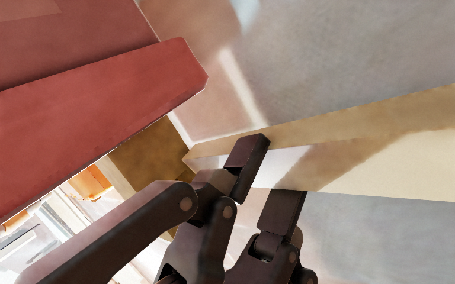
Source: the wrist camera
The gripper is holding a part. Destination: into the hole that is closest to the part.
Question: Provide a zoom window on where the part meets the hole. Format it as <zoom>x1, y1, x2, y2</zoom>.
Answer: <zoom>140, 80, 340, 280</zoom>
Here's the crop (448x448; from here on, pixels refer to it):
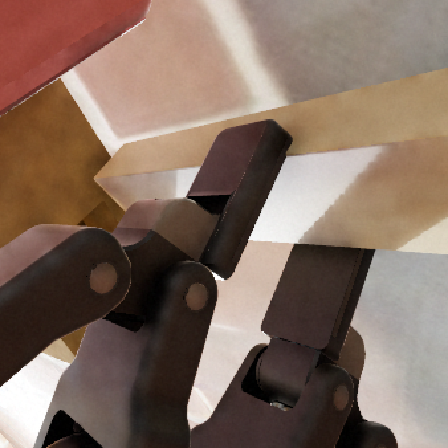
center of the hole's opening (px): (107, 254)
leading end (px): (134, 188)
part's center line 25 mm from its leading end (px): (165, 186)
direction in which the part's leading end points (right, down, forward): [-0.58, 0.11, 0.81]
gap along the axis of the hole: 11.9 mm
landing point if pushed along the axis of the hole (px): (118, 190)

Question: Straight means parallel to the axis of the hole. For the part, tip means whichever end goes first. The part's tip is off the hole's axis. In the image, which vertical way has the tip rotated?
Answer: Up

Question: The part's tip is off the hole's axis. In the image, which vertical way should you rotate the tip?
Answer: Down

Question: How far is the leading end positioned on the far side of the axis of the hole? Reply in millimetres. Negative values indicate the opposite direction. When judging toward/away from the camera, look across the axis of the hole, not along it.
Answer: 5.5

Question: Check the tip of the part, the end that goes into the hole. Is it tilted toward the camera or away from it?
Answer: Away from it

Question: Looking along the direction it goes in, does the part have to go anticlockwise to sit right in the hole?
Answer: No

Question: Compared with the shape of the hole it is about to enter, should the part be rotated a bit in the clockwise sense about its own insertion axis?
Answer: Yes
